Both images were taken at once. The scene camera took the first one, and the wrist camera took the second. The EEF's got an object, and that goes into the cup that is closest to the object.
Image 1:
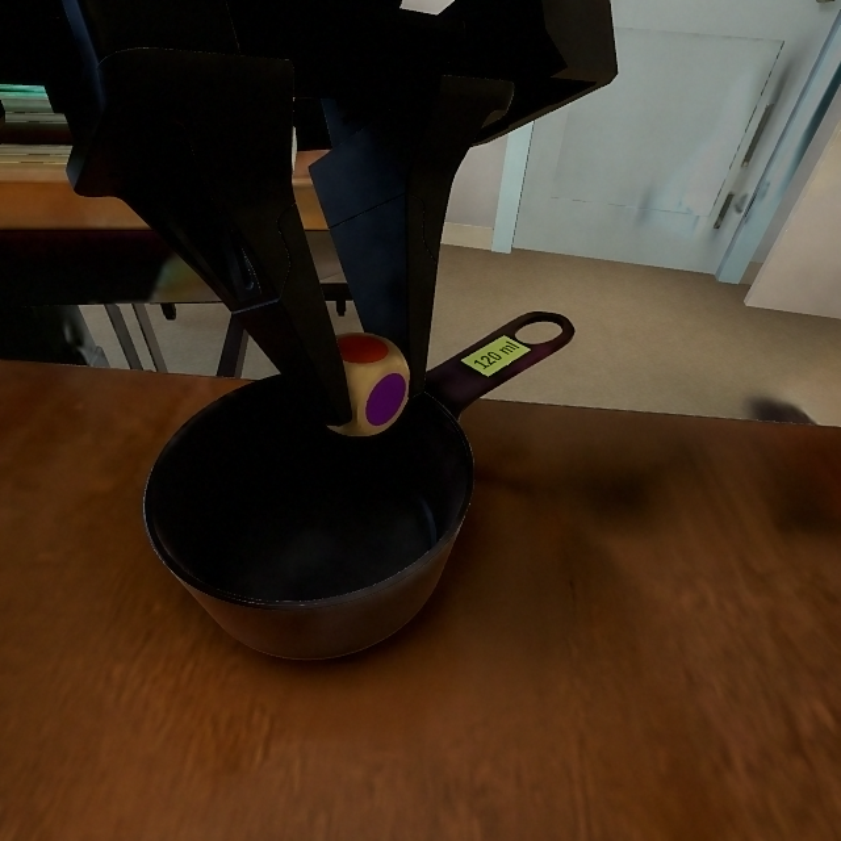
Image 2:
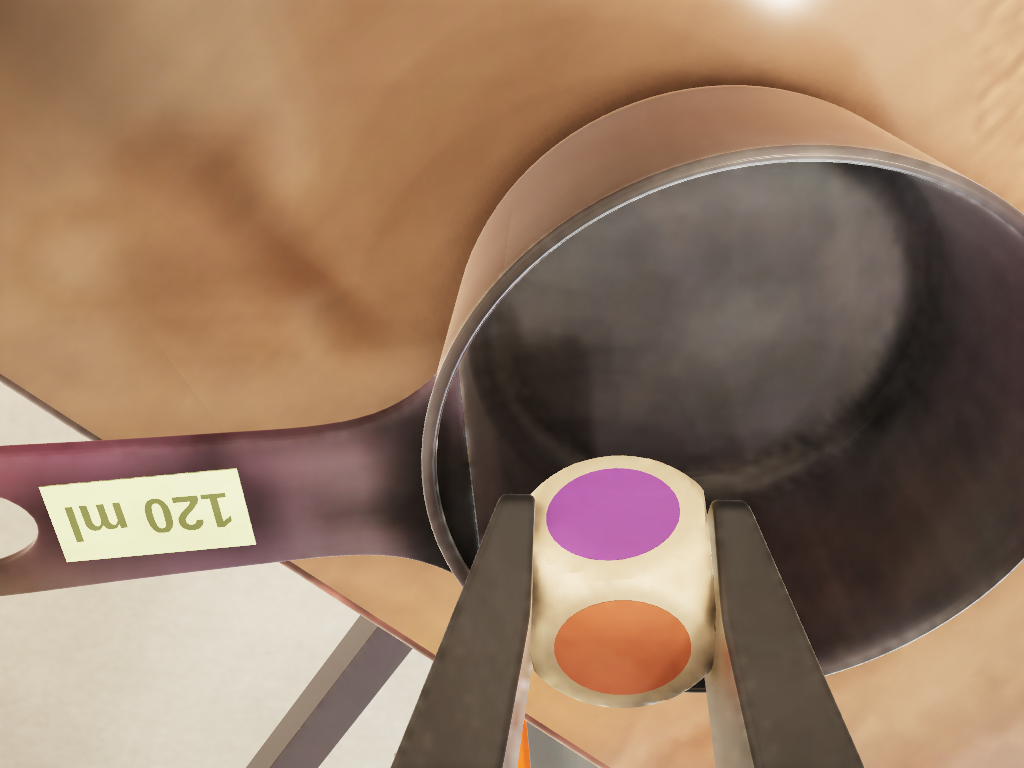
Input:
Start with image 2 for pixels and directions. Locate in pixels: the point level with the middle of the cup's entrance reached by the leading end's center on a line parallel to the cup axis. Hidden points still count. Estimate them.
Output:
(615, 509)
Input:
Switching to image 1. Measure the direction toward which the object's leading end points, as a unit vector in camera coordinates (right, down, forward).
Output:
[-0.09, 0.81, 0.58]
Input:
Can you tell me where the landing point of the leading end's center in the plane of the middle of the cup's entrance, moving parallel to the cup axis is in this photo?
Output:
(357, 419)
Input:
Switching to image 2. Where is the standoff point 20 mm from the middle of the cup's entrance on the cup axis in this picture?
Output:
(805, 571)
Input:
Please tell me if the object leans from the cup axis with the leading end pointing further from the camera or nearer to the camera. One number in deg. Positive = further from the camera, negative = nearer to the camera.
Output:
-1
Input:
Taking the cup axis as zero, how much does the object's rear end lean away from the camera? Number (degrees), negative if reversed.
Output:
1
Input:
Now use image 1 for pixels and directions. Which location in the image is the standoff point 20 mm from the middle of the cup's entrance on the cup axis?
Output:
(309, 402)
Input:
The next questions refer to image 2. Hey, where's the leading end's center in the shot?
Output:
(617, 518)
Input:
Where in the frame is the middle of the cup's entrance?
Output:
(761, 463)
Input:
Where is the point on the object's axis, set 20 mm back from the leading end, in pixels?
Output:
(622, 640)
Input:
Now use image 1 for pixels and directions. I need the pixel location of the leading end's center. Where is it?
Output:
(357, 415)
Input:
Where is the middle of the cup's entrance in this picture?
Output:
(316, 460)
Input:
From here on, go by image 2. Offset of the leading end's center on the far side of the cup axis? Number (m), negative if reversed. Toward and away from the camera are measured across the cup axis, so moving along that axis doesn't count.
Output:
0.001
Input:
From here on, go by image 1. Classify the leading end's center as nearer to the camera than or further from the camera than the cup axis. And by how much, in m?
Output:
further, 0.015 m
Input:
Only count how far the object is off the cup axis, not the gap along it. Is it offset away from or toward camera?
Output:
Away
